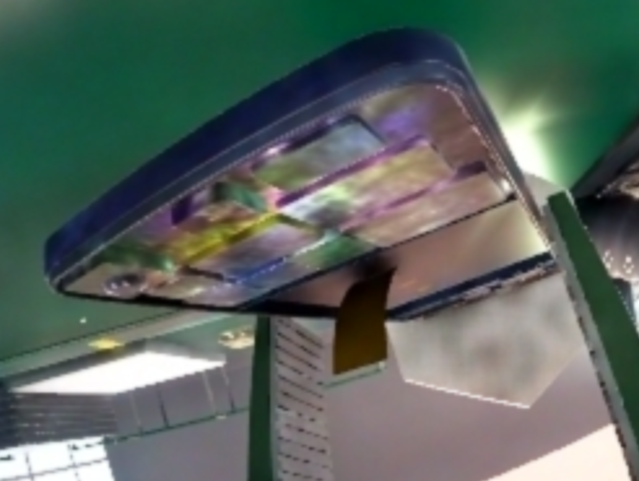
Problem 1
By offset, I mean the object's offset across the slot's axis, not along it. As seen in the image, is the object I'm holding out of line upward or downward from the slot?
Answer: downward
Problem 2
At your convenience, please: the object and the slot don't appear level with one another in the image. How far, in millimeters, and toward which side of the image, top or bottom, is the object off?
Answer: Toward the bottom, 2.7 mm
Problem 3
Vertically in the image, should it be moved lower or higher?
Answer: Higher
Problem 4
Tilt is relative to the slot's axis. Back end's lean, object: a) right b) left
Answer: b
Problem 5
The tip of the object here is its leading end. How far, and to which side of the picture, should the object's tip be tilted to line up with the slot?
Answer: 6° to the left
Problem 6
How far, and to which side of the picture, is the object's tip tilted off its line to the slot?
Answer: 6° to the right
